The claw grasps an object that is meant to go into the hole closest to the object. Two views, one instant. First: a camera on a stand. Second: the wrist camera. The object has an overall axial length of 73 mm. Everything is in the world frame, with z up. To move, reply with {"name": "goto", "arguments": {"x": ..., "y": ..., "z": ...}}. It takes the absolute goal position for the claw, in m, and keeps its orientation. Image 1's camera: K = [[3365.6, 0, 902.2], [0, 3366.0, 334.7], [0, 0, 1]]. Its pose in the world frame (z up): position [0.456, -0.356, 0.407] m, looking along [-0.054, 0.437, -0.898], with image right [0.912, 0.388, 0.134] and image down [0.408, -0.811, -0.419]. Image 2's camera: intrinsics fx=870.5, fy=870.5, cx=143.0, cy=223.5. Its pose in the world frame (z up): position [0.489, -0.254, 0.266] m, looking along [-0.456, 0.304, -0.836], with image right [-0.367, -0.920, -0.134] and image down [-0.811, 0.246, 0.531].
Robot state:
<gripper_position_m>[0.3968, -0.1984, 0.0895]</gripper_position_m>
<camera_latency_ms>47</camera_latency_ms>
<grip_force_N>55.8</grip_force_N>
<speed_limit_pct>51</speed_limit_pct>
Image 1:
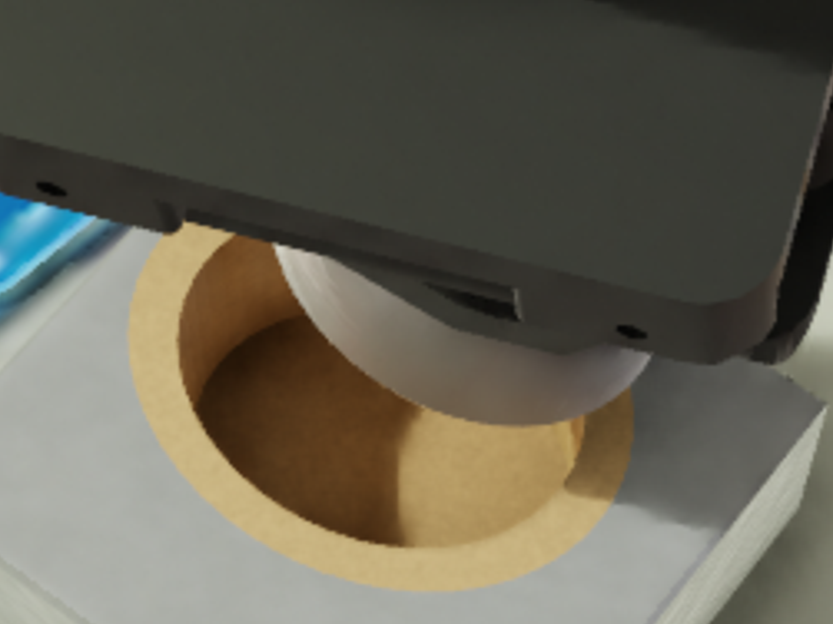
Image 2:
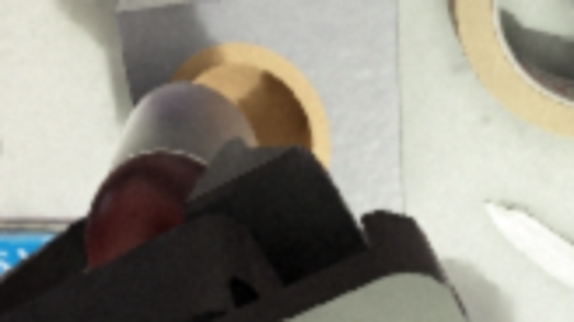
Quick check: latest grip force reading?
55.8 N
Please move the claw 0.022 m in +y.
{"name": "goto", "arguments": {"x": 0.3968, "y": -0.1764, "z": 0.0895}}
